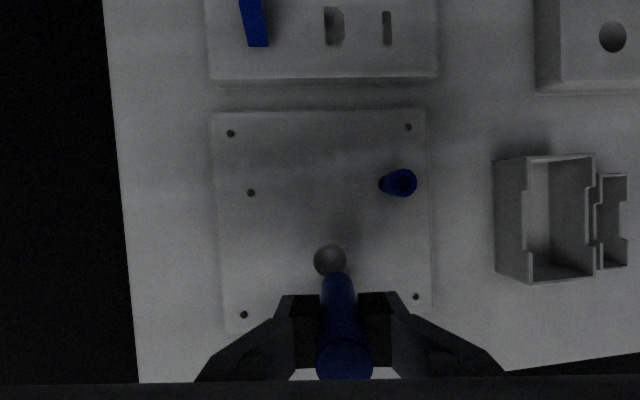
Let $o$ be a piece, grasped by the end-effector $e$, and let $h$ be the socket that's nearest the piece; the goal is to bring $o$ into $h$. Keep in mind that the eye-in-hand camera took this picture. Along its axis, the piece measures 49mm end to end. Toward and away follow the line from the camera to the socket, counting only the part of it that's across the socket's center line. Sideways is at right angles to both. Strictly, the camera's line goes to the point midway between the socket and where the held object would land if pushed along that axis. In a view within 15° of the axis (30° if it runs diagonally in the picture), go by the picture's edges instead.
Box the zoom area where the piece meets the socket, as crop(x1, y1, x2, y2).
crop(230, 210, 400, 380)
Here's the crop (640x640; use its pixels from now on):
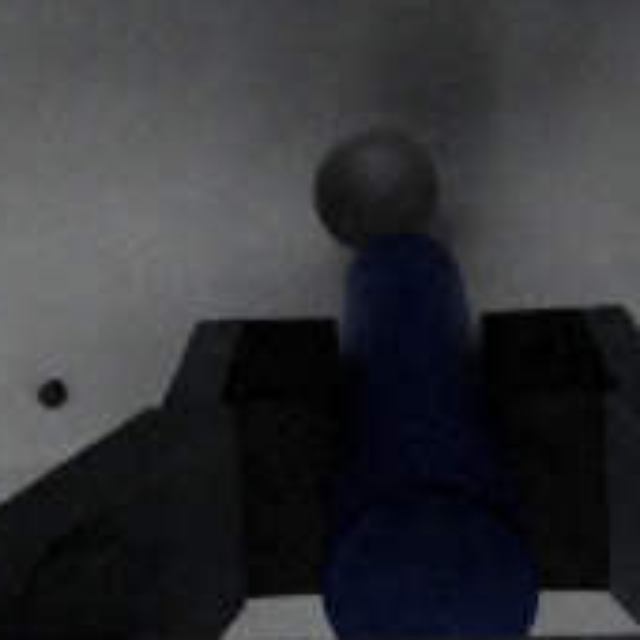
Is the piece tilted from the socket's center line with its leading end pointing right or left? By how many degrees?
7 degrees right
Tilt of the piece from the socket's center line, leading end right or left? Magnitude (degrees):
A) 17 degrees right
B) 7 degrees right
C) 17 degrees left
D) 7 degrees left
B
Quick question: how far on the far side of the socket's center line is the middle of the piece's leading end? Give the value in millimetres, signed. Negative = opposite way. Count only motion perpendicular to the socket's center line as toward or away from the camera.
+12
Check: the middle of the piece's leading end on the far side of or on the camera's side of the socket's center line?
Far side
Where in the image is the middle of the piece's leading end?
(403, 289)
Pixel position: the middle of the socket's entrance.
(377, 190)
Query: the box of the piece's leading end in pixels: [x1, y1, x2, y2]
[343, 229, 464, 347]
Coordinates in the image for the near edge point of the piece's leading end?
(381, 233)
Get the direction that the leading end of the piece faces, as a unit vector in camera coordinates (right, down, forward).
[0.04, -0.05, 1.00]
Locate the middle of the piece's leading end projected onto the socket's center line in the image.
(380, 199)
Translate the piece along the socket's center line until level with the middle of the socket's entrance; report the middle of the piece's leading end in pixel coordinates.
(399, 277)
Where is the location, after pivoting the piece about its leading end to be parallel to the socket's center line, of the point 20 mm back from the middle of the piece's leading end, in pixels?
(434, 369)
